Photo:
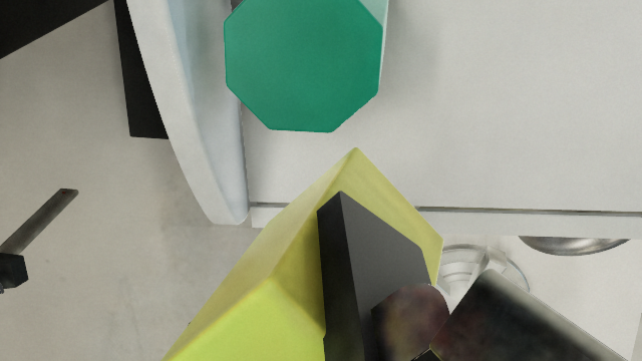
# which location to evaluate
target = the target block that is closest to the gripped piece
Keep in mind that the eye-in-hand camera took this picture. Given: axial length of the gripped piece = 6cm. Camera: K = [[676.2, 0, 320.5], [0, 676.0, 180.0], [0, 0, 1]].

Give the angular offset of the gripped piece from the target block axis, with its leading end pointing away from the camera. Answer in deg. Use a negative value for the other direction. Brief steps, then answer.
If it were straight, the gripped piece would be seen about 32° from end-on
It's seen about 27° from end-on
Its rear end leans 32 - 27 = 5° closer to the camera, so its leading end points farther from the camera
So: +5
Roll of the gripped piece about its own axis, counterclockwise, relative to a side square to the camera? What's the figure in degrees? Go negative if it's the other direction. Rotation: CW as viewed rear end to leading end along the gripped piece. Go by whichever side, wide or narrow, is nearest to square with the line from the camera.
-23
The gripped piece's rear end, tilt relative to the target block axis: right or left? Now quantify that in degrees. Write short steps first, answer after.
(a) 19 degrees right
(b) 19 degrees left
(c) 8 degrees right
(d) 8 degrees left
Leading end at [353, 230]
30 mm back along its center line: [322, 297]
If it were straight, that would be at [341, 313]
The difference has a component of 23.3 px left
At about 5.33 px/mm, that's 23.3 / 5.33 = 4.4 mm
Its rear end leans asin(4.4 / 30) = 8° that way, so its leading end points right
So: d
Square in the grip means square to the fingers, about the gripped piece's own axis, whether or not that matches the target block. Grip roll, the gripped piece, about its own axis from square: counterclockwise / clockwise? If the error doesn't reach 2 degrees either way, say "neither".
neither
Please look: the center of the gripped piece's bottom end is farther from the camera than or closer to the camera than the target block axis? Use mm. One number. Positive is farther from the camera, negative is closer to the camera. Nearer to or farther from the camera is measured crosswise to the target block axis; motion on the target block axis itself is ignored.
+29.7
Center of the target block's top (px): [303, 59]
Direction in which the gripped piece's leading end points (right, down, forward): [0.24, -0.35, 0.91]
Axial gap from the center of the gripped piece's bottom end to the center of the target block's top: 19.2 mm
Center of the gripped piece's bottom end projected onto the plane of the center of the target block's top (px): [359, 191]
